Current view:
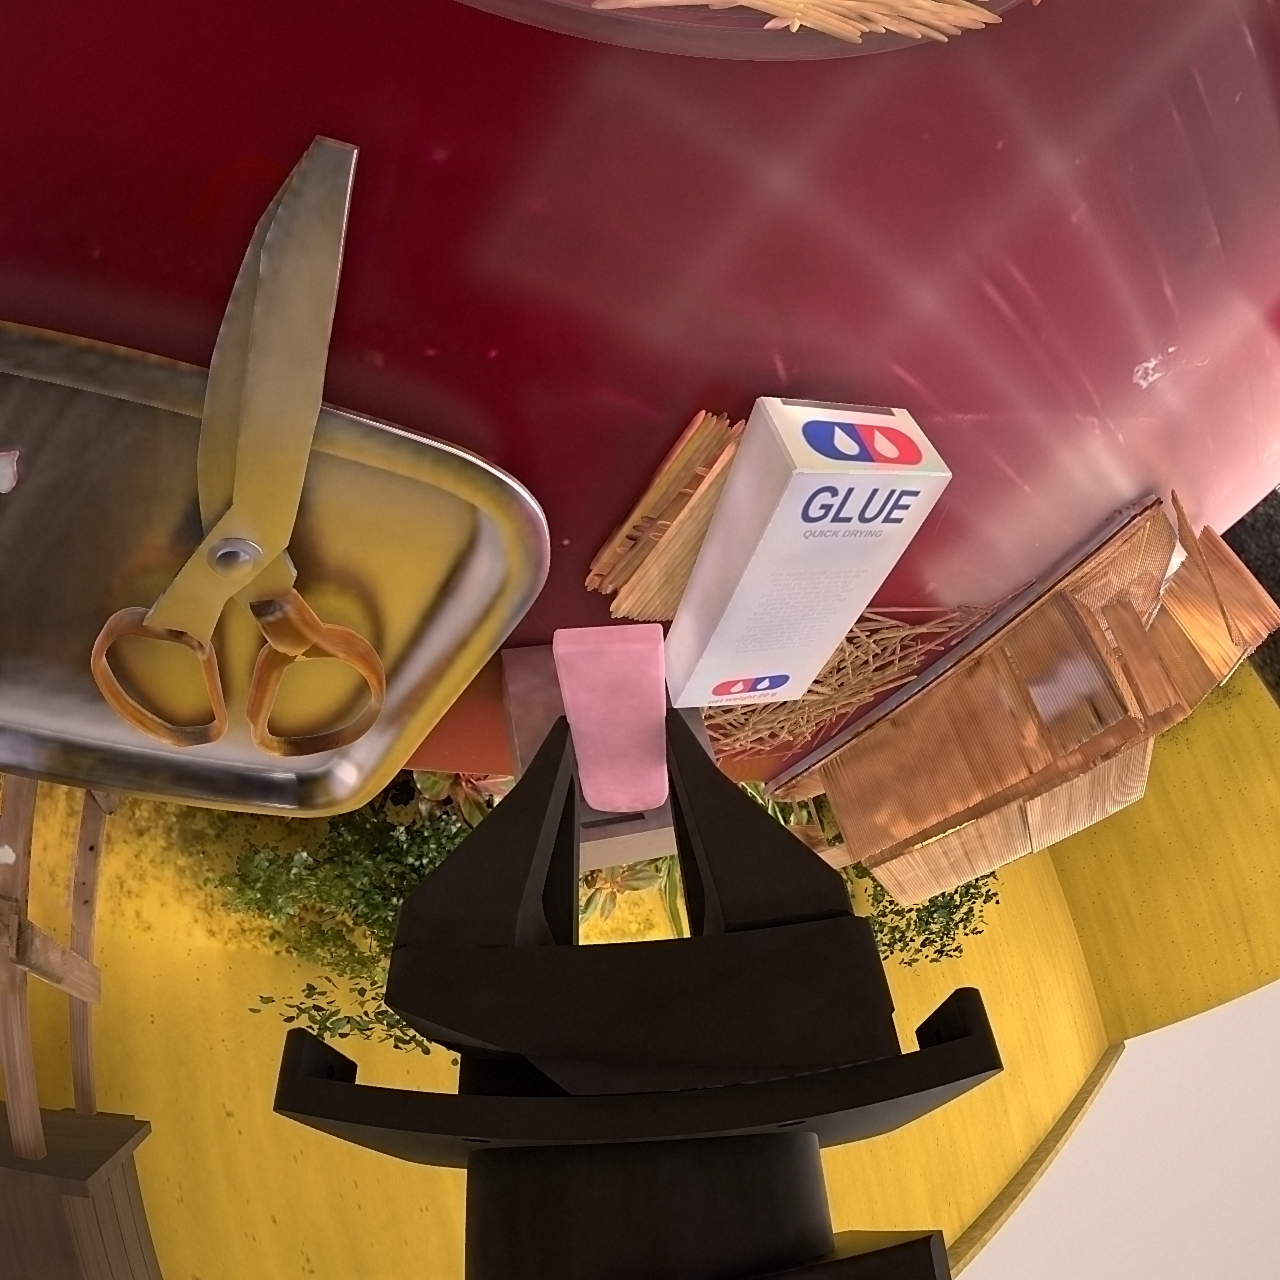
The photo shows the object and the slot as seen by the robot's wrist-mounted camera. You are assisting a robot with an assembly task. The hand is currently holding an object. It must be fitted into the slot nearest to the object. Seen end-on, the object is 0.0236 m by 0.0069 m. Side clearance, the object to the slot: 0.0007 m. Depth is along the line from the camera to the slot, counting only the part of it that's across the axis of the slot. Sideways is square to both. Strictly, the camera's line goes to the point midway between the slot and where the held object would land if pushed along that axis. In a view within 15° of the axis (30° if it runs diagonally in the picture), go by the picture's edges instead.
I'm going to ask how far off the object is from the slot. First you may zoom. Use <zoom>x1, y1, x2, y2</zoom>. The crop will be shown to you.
<zoom>540, 580, 810, 850</zoom>
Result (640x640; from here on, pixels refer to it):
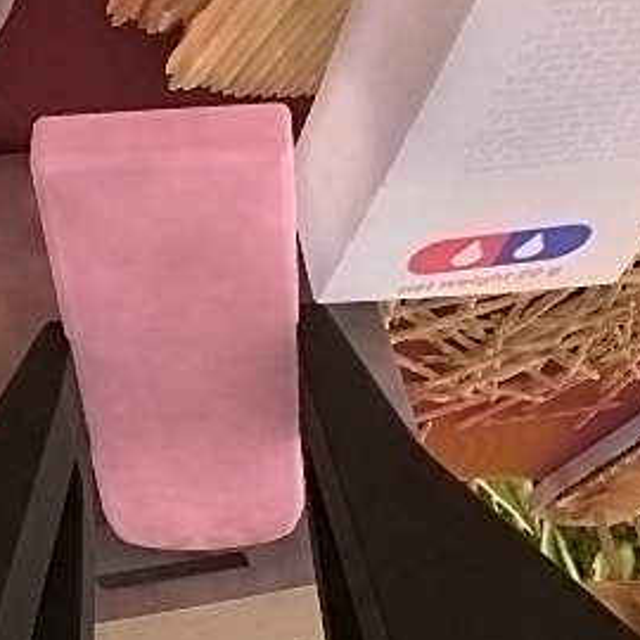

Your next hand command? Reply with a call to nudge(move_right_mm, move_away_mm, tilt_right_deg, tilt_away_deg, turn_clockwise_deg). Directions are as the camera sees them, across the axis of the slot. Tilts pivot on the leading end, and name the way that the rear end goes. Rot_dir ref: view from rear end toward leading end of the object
nudge(-1.5, -1.3, 17, -7, -13)

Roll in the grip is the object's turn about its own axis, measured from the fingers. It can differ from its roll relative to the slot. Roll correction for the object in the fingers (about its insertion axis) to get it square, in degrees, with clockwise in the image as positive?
-2°

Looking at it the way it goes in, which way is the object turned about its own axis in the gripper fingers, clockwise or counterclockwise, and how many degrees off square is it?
2° clockwise

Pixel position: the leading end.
(208, 530)

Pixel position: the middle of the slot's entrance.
(188, 544)

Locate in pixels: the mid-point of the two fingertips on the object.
(187, 354)

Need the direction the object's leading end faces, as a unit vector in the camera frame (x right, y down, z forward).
[0.05, 0.73, 0.68]

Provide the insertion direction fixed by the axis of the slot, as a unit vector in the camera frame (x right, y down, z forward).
[-0.17, 0.55, 0.81]

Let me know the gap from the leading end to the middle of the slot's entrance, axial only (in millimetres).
4.2 mm

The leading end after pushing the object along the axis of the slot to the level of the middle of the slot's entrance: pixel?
(203, 541)

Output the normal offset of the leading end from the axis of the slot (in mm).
2.0 mm
